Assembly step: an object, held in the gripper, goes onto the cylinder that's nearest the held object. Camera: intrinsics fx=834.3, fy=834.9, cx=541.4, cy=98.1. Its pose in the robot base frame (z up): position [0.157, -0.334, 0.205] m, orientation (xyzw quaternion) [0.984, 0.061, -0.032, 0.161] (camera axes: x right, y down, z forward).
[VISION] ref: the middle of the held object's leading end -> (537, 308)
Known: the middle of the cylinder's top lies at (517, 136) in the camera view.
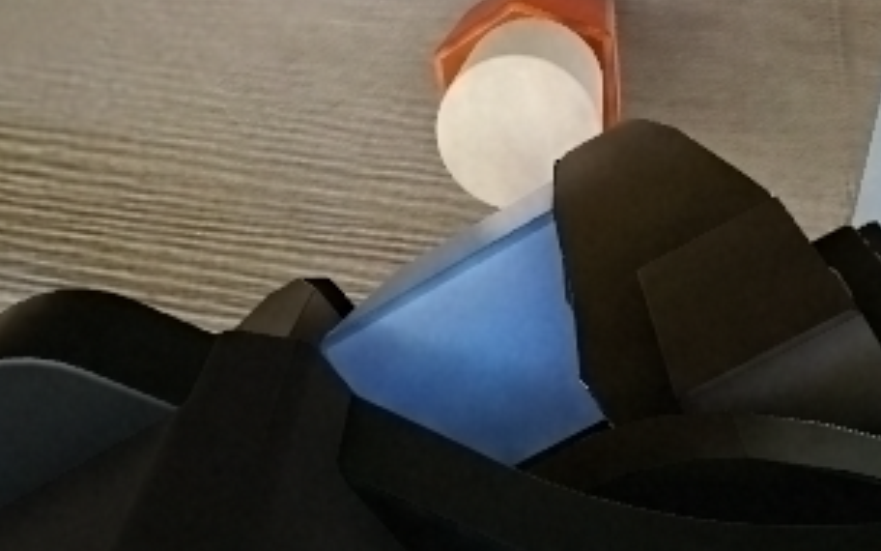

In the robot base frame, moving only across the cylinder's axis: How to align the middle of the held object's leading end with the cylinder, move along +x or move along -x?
-x
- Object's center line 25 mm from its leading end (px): (509, 383)

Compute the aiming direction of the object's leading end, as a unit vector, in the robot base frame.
[0.06, -0.25, -0.97]

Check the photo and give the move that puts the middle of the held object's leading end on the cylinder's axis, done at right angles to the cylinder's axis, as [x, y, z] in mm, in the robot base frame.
[-7.7, 9.6, 0.0]
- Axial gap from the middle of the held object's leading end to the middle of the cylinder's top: 36.9 mm
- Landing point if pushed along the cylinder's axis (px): (555, 192)

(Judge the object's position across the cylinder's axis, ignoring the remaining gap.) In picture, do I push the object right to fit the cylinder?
No
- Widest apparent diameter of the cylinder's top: 167 px
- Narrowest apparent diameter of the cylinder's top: 155 px

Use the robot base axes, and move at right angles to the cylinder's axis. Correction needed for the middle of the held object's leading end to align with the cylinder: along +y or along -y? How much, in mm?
+y, 9.6 mm

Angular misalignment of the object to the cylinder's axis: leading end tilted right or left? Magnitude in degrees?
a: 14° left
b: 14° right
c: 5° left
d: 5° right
d

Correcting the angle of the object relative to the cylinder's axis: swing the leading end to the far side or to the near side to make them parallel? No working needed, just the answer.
Near side

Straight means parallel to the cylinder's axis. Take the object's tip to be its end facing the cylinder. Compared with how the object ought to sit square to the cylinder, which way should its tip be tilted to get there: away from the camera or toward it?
Toward it

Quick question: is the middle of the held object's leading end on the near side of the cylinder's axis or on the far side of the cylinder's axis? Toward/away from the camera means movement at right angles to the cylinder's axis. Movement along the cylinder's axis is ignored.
Far side

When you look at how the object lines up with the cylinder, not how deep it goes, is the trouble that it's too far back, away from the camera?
Yes
